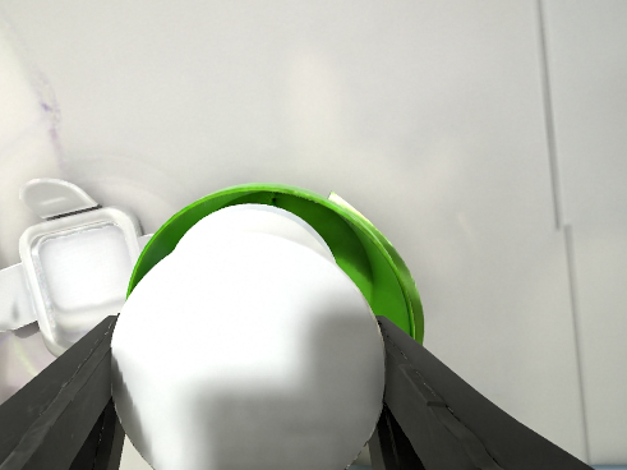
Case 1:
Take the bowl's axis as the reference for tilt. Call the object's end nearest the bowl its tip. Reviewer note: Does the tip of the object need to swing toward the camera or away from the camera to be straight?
The tip needs to swing 6° toward the camera.
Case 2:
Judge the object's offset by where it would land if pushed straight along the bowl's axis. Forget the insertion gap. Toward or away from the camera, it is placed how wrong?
Too much toward the camera
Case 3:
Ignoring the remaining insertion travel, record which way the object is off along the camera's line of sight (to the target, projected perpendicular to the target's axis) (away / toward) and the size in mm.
Toward, 22.6 mm
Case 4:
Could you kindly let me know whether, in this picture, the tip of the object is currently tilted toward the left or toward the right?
The tip is tilted toward the left.
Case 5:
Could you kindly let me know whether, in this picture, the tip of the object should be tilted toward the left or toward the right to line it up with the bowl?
The tip should be tilted toward the right.
